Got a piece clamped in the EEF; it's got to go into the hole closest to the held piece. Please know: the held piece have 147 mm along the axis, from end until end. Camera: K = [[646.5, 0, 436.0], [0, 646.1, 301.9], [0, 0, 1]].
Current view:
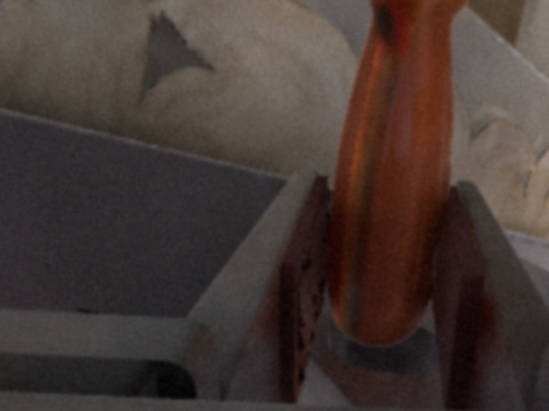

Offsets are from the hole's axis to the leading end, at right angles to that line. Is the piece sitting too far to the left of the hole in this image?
Yes
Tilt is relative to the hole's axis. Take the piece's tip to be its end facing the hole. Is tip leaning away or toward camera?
away
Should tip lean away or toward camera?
toward
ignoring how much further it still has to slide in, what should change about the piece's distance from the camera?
make it farther
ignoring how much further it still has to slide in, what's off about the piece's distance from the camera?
it's too close
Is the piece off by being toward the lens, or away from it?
Toward the lens, 1.8 mm.
